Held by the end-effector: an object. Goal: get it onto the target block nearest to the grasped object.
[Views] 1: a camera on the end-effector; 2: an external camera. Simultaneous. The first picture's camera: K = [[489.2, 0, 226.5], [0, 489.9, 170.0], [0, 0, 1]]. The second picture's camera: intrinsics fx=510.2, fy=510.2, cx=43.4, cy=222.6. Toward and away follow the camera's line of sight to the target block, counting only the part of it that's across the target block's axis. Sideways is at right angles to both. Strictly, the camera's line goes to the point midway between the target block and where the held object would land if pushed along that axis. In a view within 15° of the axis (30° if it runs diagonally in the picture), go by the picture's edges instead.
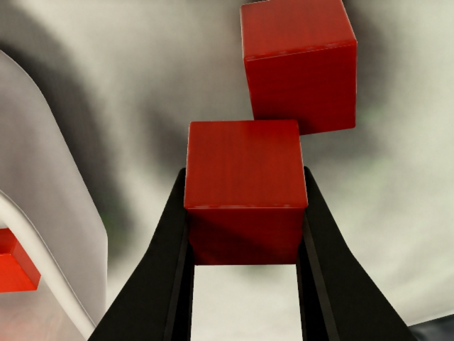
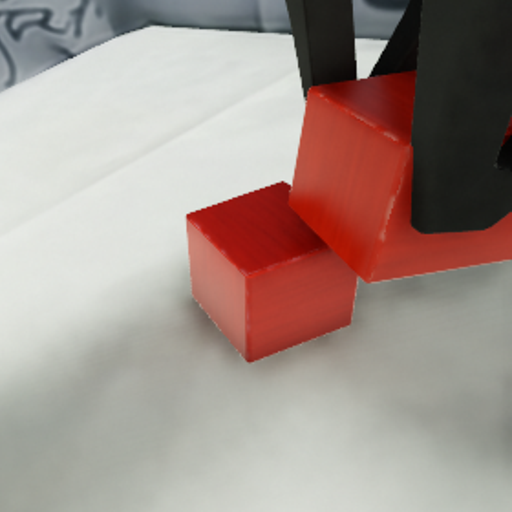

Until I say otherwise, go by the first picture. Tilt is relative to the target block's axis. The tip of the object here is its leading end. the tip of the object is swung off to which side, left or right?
right
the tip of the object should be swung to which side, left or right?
left
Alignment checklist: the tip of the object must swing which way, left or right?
left
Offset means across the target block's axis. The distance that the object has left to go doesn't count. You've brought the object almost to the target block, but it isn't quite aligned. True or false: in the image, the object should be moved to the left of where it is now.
False
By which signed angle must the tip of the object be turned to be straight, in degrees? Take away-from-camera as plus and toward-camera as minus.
+5.7°
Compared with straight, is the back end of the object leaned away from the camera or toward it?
Away from the camera
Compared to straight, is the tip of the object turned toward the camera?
Yes
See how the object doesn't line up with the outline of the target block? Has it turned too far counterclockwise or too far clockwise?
clockwise
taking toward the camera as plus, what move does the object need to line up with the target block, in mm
+16.8 mm
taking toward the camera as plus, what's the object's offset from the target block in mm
-16.8 mm
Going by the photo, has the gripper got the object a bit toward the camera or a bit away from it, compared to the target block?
A bit away from the camera, 16.8 mm.
